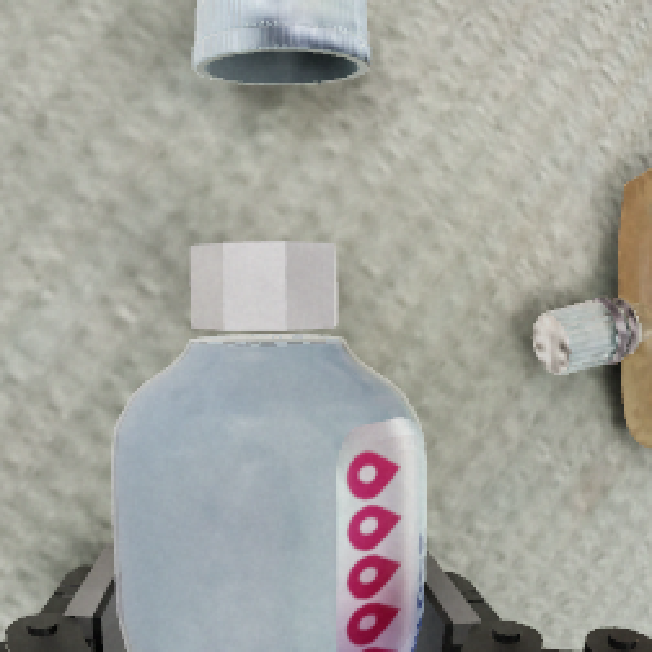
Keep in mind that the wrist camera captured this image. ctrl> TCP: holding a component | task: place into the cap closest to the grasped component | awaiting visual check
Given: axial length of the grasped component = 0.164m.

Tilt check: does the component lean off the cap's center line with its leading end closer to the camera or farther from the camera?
Farther
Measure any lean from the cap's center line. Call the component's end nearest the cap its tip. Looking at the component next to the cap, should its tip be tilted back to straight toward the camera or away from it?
Its tip should be tilted back toward the camera.
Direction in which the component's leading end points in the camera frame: [0.00, -0.98, -0.20]
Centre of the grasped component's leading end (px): [265, 244]
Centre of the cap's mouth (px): [281, 68]
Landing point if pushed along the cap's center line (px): [265, 63]
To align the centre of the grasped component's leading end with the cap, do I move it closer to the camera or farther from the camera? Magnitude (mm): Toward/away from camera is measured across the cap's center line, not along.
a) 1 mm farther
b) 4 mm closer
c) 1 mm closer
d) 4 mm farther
d
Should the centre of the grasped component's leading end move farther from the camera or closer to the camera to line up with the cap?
Farther
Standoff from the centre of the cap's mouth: 31 mm
